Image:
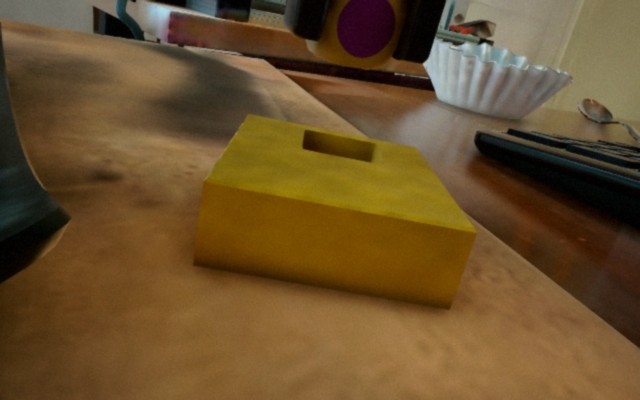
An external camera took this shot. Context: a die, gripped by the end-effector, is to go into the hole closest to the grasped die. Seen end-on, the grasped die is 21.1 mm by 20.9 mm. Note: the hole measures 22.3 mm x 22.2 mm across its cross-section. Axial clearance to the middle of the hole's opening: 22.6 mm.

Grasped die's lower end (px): (343, 57)
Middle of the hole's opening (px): (342, 146)
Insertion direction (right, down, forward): [-0.20, 0.91, 0.36]
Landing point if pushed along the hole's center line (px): (326, 137)

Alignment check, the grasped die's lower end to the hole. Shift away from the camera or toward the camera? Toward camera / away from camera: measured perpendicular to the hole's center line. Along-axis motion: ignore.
Toward

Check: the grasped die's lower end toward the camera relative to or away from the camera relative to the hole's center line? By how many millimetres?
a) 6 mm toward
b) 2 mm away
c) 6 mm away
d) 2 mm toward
c

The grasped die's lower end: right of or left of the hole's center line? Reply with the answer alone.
Left

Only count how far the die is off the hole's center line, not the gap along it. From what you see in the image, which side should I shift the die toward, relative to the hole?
The right

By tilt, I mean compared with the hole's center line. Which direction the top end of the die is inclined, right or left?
It is inclined to the right.

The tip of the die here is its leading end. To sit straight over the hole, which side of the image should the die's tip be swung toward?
Right

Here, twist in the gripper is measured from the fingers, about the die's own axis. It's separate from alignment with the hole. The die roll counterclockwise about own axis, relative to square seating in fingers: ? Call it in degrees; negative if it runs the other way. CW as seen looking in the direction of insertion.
+6.0

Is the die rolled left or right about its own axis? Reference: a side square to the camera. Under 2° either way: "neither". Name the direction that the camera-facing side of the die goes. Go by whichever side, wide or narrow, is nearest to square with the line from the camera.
Right

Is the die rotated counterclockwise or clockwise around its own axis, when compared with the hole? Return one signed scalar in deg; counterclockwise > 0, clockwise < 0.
+14.8

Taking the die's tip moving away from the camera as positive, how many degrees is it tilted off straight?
7.6°

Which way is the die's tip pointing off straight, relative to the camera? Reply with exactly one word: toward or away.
away
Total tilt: 7.9°
